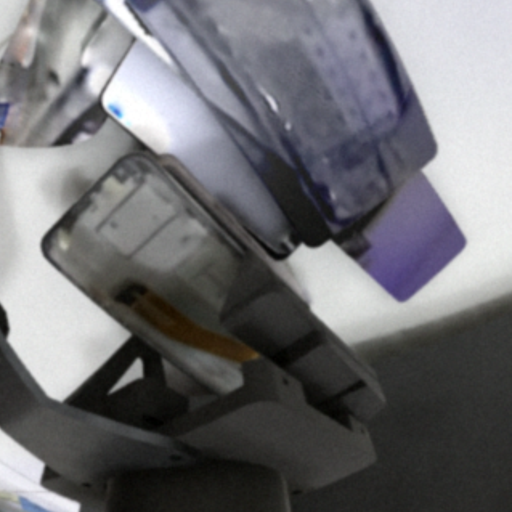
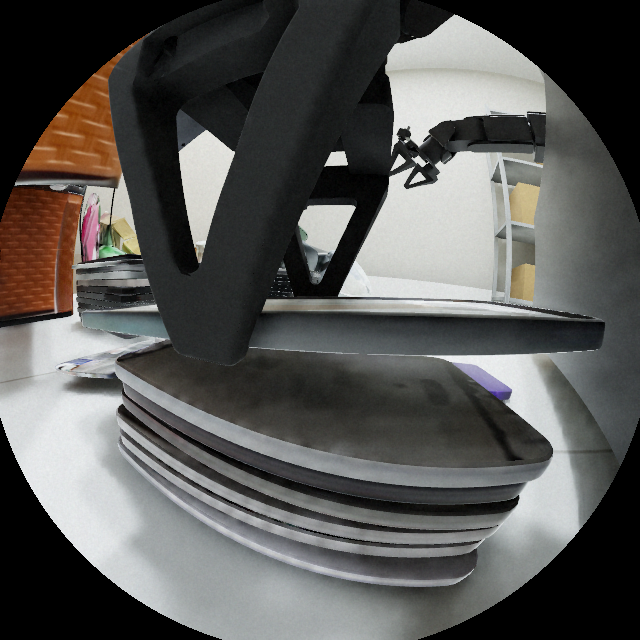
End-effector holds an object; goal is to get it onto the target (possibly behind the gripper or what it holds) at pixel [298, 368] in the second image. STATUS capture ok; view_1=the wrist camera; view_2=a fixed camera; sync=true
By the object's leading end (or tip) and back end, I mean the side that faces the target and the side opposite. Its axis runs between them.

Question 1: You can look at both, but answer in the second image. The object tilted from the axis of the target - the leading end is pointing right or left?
Right

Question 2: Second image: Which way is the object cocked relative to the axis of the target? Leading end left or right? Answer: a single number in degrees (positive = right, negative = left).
+5

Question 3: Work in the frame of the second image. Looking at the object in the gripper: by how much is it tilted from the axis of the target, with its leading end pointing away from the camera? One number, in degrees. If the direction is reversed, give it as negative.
-1

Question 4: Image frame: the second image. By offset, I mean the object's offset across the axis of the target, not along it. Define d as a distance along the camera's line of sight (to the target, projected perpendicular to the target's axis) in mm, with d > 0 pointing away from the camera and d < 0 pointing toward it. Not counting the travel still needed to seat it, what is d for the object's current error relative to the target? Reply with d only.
3.4

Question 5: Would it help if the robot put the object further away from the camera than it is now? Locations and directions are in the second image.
No

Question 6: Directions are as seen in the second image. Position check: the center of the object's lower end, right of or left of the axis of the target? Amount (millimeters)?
Left, 2.5 mm

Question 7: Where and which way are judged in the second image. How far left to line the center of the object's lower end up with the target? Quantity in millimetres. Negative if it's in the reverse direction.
-2.5
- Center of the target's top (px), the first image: [202, 294]
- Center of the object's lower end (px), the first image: [201, 308]
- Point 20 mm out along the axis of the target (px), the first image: [203, 319]
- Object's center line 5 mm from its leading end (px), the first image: [201, 314]
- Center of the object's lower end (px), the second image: [294, 318]
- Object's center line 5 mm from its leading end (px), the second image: [293, 303]
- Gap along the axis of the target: 15.6 mm
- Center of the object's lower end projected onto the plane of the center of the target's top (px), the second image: [291, 364]
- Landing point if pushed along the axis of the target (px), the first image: [201, 289]
